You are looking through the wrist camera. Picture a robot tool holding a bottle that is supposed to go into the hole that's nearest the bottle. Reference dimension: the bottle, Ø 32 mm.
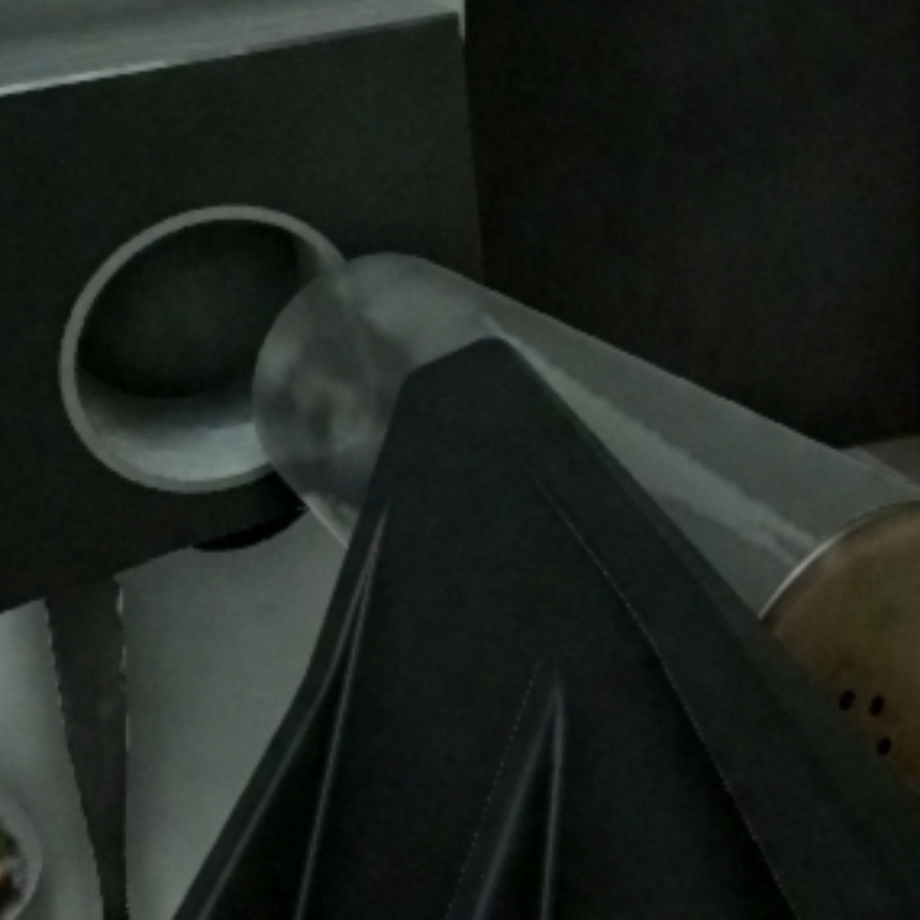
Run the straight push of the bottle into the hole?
No. Tilt the bottle's back end 4° left and 5° down in the image, pivoting on its leading end. Shift the bottle 18 mm left and 6 mm up in the image. Then push it straight in.

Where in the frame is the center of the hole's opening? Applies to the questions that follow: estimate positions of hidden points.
(222, 351)

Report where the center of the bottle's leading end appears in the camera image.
(377, 379)

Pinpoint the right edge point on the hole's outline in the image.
(353, 326)

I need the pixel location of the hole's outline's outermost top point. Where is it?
(213, 219)

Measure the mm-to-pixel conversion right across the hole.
8.6

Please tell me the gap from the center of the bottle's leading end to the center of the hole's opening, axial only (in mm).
3

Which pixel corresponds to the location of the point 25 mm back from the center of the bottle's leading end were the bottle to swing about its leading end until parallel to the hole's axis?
(460, 473)

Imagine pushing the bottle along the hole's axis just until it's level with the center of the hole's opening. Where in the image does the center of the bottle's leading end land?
(369, 371)
